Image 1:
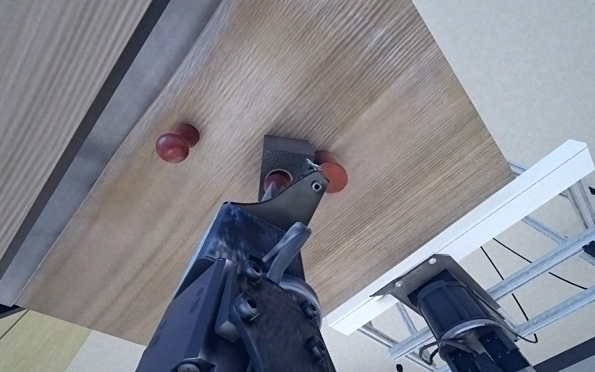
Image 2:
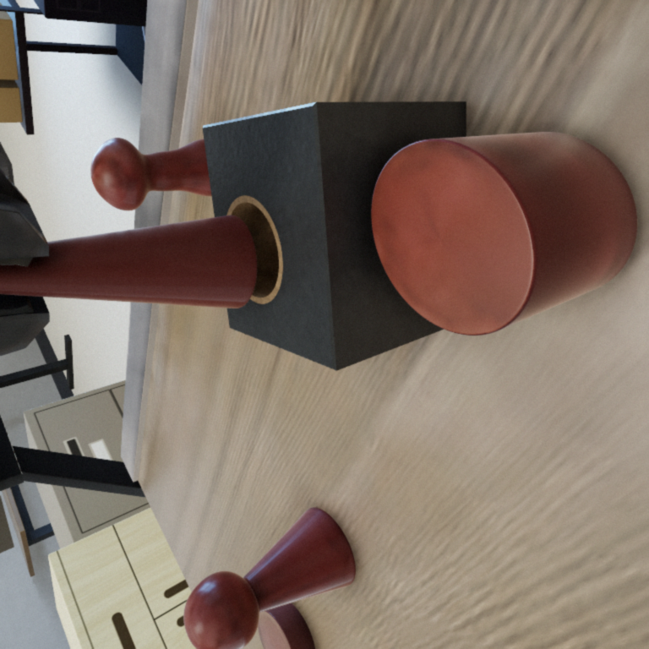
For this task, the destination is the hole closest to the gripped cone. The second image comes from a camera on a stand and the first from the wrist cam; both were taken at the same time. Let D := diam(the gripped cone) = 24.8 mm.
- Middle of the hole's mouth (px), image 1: (278, 181)
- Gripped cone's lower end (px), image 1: (276, 185)
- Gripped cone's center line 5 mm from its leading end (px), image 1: (276, 187)
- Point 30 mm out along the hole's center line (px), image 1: (280, 196)
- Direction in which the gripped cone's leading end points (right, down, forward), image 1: [-0.11, -0.33, 0.94]
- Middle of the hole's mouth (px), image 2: (251, 251)
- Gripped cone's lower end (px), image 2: (233, 262)
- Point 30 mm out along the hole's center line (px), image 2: (142, 272)
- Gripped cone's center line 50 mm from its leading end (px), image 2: (23, 270)
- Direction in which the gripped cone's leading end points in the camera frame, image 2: [0.79, -0.11, 0.61]
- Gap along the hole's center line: 0.4 cm
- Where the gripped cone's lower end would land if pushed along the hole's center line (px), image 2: (247, 259)
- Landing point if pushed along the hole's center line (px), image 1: (276, 183)
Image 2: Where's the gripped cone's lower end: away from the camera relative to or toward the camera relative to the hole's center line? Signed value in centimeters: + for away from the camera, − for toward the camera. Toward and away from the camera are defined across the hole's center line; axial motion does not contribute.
+0.3
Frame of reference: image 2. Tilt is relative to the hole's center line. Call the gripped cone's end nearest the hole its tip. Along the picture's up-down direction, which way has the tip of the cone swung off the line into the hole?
Downward
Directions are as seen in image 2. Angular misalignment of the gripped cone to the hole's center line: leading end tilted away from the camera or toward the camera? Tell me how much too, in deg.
Away, 1 deg
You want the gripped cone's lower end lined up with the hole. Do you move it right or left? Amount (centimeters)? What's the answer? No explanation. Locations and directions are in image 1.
Right, 0.3 cm
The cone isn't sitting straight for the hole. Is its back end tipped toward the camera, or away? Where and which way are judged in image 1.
Toward
